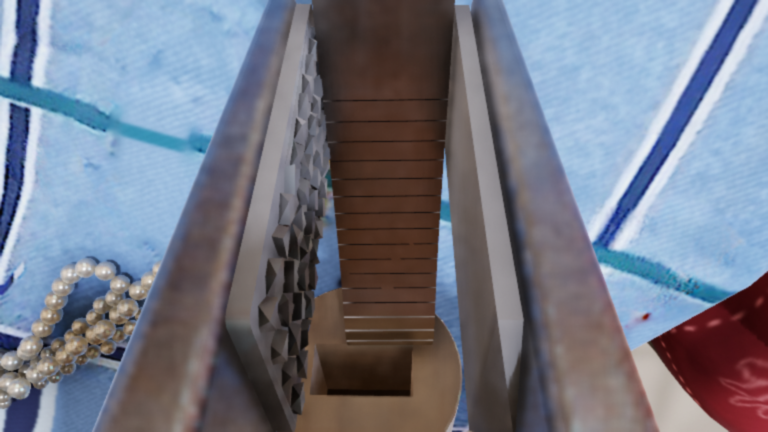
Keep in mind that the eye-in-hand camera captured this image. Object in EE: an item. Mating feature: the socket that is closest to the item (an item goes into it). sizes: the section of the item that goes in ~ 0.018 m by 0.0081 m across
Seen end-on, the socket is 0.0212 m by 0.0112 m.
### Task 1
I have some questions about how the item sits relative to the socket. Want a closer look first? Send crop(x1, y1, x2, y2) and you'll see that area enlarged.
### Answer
crop(150, 52, 530, 432)
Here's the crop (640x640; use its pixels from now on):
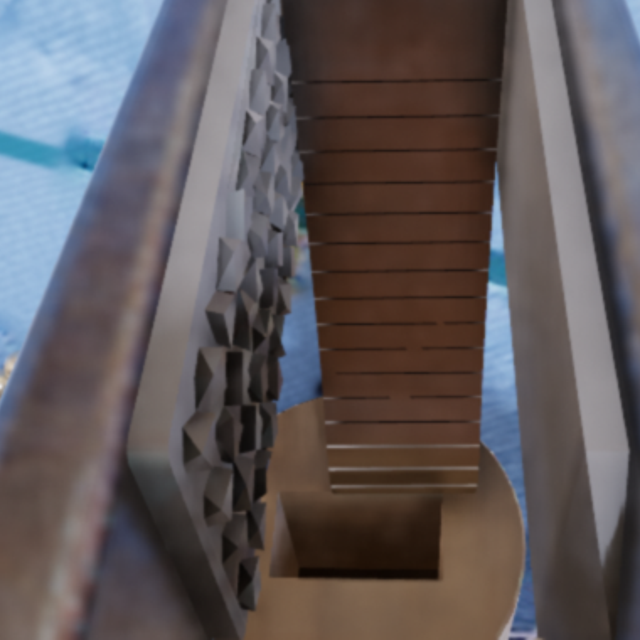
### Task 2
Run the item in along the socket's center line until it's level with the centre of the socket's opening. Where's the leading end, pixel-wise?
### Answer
(404, 485)
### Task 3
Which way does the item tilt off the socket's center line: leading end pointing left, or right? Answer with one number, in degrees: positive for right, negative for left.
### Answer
-1
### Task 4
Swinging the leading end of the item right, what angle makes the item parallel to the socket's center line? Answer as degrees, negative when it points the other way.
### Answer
1
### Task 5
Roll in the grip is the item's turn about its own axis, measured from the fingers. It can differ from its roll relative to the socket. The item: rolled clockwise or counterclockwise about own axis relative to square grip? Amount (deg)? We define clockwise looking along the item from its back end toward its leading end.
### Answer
counterclockwise, 1°
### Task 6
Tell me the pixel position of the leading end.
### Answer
(404, 485)
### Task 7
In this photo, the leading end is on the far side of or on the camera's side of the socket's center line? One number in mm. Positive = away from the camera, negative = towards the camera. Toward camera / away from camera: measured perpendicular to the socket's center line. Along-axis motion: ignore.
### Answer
6.0
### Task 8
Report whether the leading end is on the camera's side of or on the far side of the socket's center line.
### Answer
far side
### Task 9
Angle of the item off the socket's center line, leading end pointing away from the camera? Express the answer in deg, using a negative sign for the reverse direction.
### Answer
-13
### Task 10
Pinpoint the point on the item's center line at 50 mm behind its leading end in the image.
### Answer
(398, 149)
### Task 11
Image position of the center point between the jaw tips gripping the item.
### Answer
(397, 41)
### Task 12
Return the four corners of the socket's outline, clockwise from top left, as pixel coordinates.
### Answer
(277, 491), (442, 493), (443, 580), (268, 577)
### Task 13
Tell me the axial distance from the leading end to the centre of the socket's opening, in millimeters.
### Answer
0.1 mm
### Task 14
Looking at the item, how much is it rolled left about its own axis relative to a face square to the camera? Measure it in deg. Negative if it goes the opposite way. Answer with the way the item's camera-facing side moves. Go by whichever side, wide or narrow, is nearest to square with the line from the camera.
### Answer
1
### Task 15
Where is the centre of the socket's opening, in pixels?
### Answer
(358, 534)
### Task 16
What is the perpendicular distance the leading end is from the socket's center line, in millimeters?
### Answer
8.7 mm
